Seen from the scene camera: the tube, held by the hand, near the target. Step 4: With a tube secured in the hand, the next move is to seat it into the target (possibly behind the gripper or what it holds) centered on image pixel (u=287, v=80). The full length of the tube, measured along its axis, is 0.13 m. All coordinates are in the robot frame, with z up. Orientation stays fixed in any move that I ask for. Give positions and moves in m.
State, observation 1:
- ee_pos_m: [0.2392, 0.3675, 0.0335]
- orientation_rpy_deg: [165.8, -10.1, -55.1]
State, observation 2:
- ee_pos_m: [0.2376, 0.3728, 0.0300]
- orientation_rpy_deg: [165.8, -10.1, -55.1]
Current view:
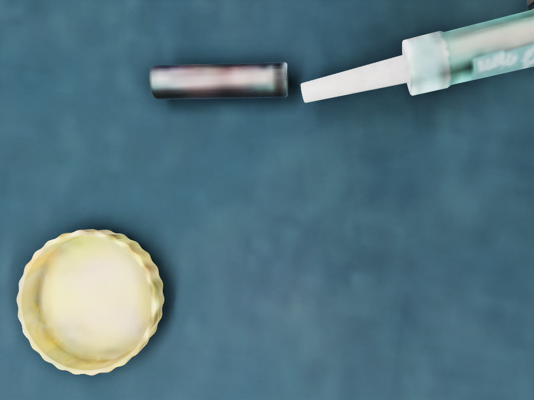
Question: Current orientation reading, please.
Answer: [165.8, -10.1, -55.1]
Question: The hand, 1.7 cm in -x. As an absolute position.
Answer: [0.2206, 0.3728, 0.0300]
